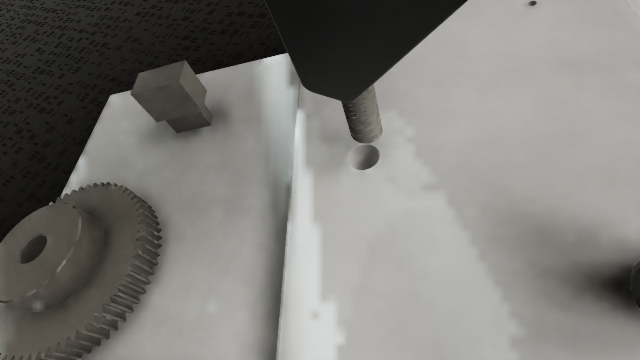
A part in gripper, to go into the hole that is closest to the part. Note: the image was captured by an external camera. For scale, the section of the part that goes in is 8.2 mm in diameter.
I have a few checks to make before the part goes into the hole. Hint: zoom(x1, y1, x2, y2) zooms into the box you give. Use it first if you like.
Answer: zoom(320, 90, 430, 200)
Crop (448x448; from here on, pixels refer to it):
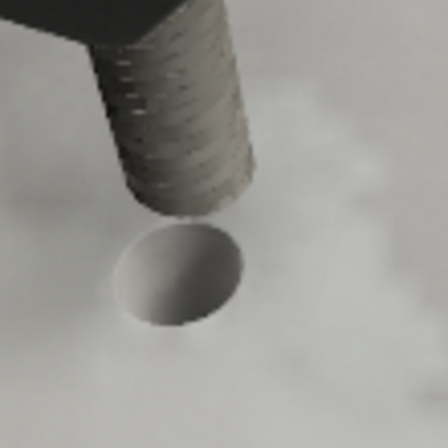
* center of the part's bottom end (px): [190, 172]
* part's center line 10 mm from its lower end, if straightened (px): [159, 62]
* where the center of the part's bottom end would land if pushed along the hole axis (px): [220, 278]
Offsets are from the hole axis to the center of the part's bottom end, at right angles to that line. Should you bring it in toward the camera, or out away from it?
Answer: Out away from it
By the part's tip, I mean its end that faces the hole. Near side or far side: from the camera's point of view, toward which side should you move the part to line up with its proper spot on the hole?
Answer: Far side
